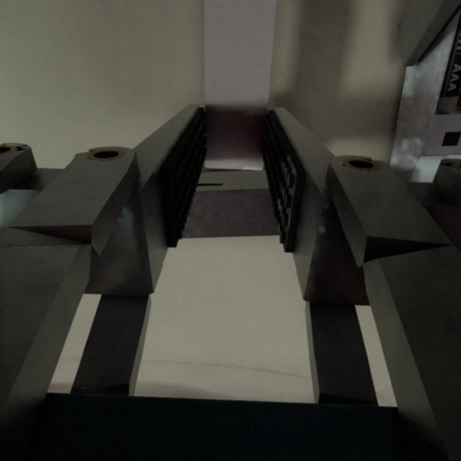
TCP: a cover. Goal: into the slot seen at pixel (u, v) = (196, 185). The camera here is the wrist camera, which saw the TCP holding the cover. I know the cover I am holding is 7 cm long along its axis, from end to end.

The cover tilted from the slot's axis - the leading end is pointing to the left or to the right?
left

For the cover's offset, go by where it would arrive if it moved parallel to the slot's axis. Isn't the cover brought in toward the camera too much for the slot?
Yes

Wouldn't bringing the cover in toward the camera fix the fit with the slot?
No
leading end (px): (234, 168)
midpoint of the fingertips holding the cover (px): (235, 134)
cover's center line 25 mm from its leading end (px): (236, 108)
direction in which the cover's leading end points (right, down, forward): [-0.03, 0.91, 0.41]
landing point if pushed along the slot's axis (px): (234, 190)
